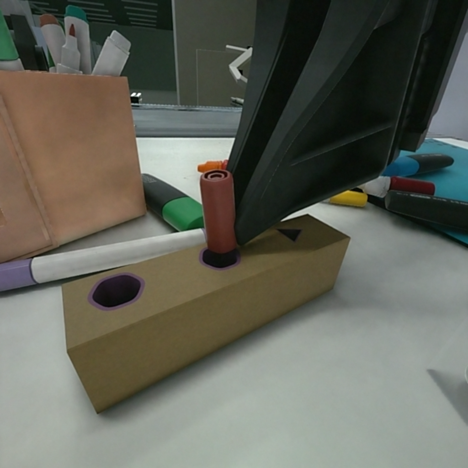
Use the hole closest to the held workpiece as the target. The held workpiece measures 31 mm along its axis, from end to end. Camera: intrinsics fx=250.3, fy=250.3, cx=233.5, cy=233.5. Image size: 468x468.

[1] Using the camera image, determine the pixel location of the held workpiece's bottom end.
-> x=222, y=243

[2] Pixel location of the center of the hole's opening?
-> x=219, y=256

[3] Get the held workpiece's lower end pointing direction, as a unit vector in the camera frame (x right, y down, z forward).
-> [0.04, 0.80, 0.61]

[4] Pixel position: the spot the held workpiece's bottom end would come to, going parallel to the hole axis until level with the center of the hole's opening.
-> x=222, y=246

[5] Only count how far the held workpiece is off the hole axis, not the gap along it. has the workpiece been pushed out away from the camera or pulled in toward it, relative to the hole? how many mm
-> pushed out away from the camera, 7.1 mm

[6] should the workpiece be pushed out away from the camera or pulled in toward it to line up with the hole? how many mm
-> pulled in toward the camera, 7.1 mm

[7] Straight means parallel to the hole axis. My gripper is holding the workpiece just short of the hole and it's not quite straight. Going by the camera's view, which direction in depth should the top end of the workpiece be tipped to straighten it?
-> Away from the camera

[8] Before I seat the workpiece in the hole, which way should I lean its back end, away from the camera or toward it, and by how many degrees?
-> Away from the camera, by 6 degrees.

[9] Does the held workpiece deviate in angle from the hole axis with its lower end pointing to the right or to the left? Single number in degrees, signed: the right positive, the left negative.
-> 6
